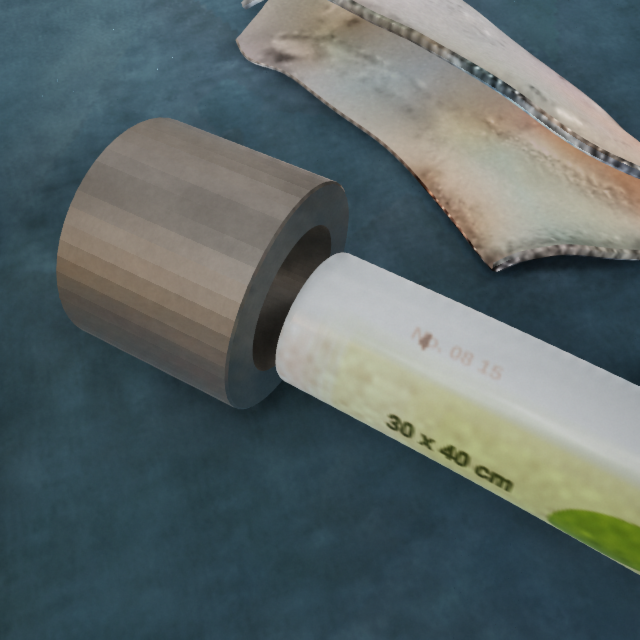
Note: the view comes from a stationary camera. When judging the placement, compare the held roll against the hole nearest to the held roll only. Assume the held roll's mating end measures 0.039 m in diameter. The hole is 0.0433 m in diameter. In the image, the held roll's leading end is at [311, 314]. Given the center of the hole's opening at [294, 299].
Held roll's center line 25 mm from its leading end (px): [392, 356]
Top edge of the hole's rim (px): [326, 227]
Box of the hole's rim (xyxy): [252, 225, 330, 370]
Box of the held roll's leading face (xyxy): [272, 250, 346, 377]
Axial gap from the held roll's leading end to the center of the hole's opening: 6.4 mm
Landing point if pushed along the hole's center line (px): [290, 305]
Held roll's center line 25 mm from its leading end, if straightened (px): [395, 352]
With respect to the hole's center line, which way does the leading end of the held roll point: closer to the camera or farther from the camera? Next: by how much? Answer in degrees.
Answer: 2 degrees farther
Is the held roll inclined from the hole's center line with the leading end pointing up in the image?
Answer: Yes
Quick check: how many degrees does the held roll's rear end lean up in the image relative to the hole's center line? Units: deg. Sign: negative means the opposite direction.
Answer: -2
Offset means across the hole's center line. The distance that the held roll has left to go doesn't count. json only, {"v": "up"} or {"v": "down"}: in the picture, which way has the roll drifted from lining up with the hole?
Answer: {"v": "down"}
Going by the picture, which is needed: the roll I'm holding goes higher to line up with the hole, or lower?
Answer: higher
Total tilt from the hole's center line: 3 degrees
